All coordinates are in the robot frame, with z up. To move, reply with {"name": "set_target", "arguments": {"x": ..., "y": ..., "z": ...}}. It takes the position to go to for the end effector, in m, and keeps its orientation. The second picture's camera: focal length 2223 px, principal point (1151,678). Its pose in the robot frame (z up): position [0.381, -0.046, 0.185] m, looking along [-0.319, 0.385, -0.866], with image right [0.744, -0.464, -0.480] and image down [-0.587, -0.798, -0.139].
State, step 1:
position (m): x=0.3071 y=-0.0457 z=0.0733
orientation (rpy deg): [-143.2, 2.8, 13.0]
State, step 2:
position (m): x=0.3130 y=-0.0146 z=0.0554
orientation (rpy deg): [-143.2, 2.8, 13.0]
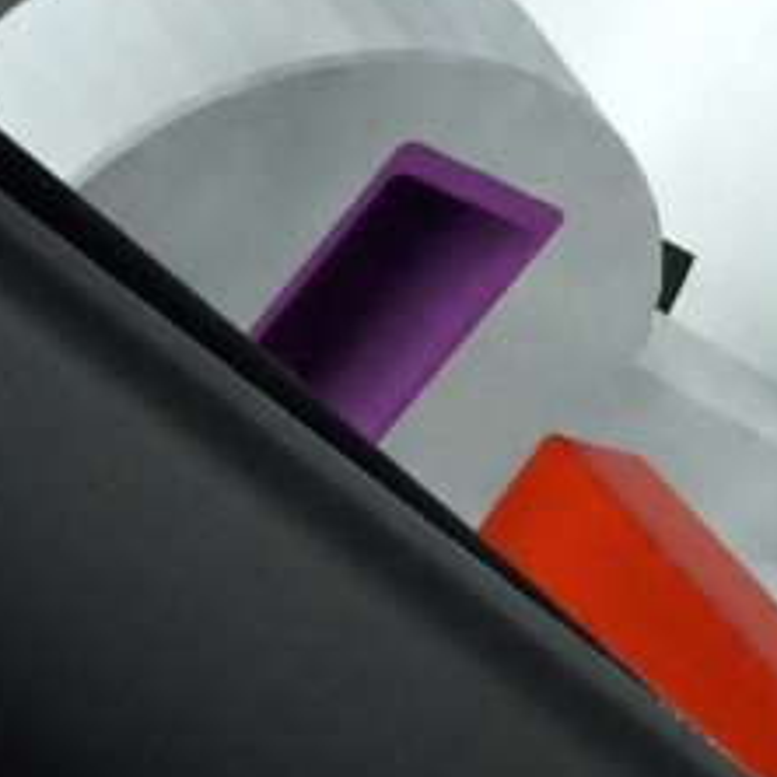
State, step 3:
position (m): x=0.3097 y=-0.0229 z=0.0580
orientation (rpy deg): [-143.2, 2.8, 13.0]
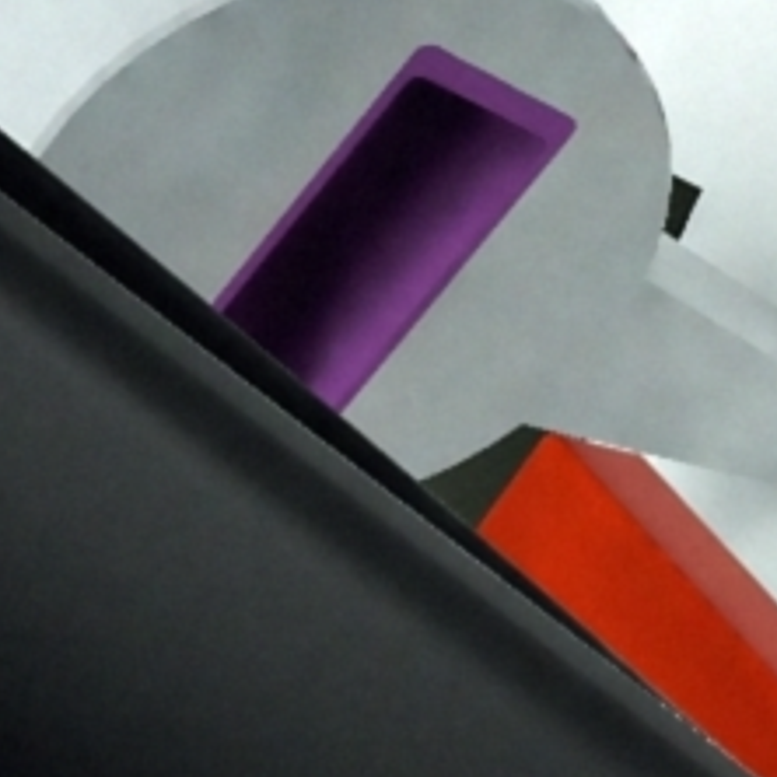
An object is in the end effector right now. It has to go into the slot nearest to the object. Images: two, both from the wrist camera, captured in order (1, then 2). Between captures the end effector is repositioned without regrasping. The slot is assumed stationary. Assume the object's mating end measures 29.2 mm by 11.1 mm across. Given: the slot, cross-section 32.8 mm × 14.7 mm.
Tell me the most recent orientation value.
[-143.2, 2.8, 13.0]
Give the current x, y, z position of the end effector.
x=0.3097 y=-0.0229 z=0.0580
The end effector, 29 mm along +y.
{"name": "set_target", "arguments": {"x": 0.3097, "y": 0.0061, "z": 0.0580}}
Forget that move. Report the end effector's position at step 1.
x=0.3071 y=-0.0457 z=0.0733
